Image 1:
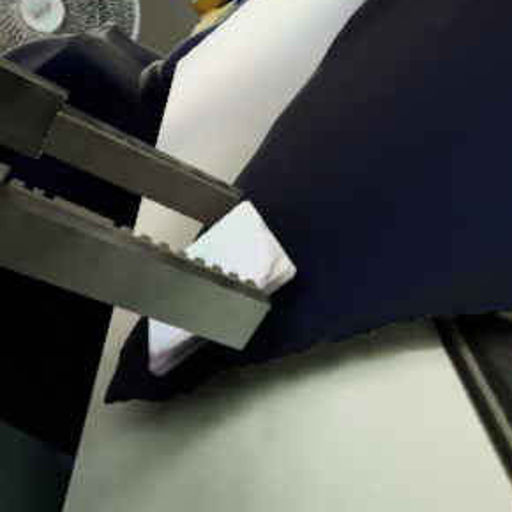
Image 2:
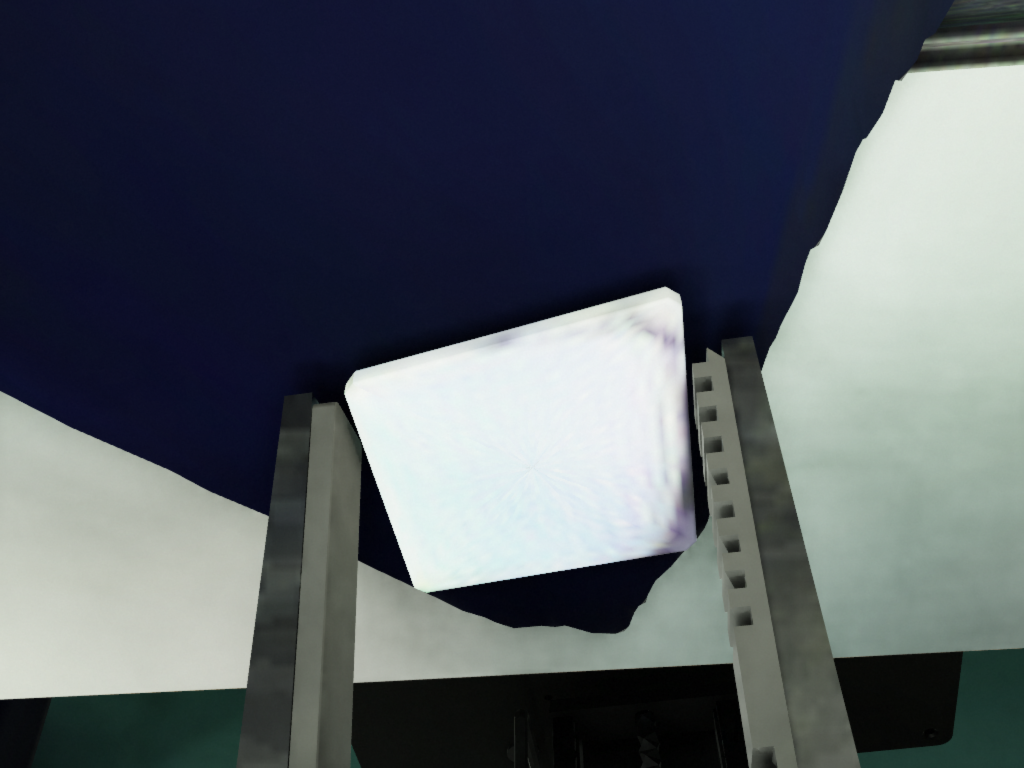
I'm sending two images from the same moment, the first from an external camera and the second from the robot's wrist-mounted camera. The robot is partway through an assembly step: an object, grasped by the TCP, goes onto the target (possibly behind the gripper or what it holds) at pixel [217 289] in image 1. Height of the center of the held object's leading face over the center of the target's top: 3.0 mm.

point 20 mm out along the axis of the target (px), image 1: (163, 241)
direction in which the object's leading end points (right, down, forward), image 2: [-0.01, -0.61, 0.80]
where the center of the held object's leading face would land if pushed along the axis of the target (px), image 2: (533, 432)
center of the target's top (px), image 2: (527, 444)
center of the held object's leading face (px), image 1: (216, 280)
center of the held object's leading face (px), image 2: (533, 447)
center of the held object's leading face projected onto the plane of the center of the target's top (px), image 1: (223, 287)
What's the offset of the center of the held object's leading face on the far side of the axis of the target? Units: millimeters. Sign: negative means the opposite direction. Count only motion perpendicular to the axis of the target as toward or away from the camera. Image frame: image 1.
-1.8
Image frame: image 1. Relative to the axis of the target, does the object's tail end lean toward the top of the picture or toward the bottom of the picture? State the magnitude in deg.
0°
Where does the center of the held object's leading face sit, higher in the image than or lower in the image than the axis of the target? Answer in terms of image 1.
higher
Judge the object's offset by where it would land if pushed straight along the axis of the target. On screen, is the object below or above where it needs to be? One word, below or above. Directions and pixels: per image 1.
above
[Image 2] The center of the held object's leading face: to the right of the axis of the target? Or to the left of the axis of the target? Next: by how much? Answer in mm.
0.9 mm right
